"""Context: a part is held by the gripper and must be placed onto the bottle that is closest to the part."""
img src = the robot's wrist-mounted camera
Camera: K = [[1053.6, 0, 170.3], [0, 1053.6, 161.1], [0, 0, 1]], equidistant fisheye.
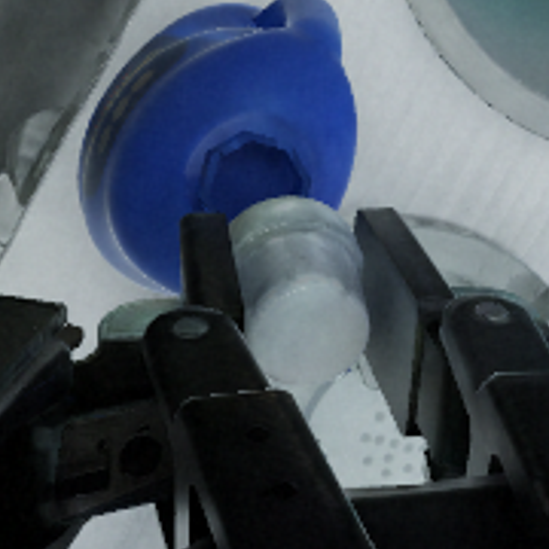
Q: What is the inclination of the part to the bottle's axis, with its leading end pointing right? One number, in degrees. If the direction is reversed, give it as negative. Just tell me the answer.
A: 2

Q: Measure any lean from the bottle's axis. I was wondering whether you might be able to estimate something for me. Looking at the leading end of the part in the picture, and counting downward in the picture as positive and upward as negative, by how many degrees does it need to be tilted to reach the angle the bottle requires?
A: +19°

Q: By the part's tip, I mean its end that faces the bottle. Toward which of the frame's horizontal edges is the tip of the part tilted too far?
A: Toward the top edge

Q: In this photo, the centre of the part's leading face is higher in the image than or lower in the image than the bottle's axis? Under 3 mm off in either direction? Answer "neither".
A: lower

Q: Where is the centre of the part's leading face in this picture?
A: [285, 260]

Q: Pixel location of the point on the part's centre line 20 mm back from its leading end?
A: [305, 324]

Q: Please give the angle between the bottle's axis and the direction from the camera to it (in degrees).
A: 12°

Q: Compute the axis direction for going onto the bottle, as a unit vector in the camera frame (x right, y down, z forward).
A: [-0.10, -0.09, 0.99]

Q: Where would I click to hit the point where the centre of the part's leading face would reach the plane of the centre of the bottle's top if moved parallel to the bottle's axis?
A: [276, 253]
